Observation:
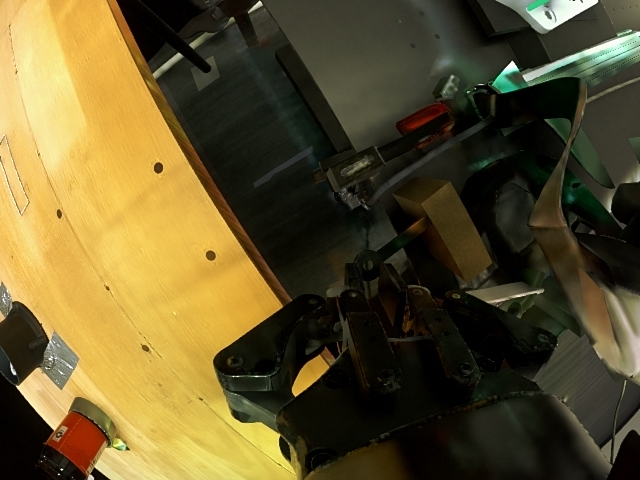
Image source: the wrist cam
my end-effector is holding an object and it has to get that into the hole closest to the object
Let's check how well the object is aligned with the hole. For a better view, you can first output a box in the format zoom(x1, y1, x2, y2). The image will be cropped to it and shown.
zoom(370, 180, 470, 280)
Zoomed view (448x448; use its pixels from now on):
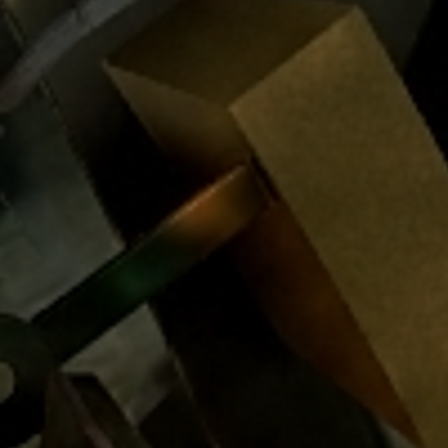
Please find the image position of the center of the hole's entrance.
[262, 176]
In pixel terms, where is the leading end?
[258, 183]
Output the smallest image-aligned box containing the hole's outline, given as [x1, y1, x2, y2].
[245, 150, 279, 201]
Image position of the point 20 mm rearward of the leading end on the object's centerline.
[143, 272]
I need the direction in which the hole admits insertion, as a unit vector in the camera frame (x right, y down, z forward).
[0.79, -0.60, -0.13]
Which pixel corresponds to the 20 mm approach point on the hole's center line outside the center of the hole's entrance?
[150, 262]
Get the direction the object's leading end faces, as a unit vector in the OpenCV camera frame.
[0.79, -0.60, -0.14]
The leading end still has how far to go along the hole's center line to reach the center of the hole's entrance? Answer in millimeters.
2 mm
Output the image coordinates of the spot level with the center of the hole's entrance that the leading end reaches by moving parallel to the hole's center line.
[268, 174]
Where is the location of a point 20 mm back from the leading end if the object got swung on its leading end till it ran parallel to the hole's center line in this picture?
[143, 271]
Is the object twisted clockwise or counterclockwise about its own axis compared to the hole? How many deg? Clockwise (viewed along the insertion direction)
Can't tell exactly from this view: somewhere between 24.0 deg clockwise and 11.0 deg counterclockwise. I'd look again from closer, or from another side.
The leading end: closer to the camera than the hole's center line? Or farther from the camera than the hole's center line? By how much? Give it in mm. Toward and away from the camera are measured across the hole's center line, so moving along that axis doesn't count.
Can't tell exactly from this view: somewhere between 8 mm closer and 5 mm farther. A closer look or another angle would help.
